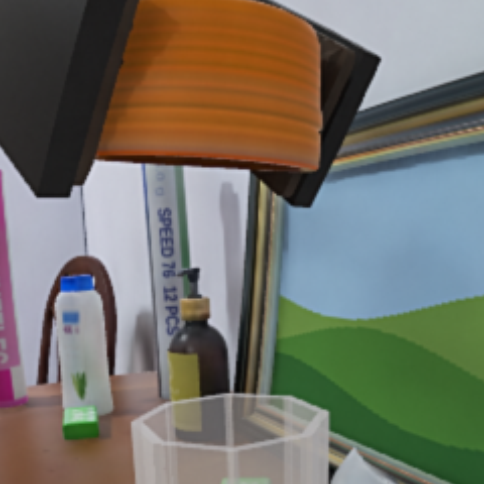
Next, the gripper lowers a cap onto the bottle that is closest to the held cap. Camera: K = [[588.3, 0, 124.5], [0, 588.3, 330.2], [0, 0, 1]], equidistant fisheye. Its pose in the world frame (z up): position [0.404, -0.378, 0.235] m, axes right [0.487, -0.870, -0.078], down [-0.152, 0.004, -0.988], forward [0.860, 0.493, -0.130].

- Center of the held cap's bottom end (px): (197, 162)
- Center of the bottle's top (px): (230, 417)
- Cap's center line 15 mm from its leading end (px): (201, 52)
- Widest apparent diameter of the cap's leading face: 243 px
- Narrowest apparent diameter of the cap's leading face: 11 px
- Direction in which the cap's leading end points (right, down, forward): [-0.04, 0.97, 0.25]
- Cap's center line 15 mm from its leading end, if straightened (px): (187, 55)
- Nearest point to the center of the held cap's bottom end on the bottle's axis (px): (214, 159)
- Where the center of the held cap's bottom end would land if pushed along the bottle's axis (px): (213, 414)
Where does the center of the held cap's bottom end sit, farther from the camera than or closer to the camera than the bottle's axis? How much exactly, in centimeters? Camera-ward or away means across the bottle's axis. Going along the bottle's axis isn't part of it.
Farther, 0.20 cm
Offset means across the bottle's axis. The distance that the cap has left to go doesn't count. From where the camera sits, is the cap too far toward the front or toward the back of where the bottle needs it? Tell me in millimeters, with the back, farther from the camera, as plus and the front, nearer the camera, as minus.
+2.0 mm
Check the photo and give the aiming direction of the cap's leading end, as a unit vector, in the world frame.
[0.05, 0.16, -0.99]
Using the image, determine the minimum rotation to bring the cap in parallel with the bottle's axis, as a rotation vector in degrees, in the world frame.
[-9, 3, 0]
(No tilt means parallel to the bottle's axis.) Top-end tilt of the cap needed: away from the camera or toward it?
The top end needs tilting 6° away from the camera.
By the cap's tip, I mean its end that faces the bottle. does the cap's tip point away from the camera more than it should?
yes
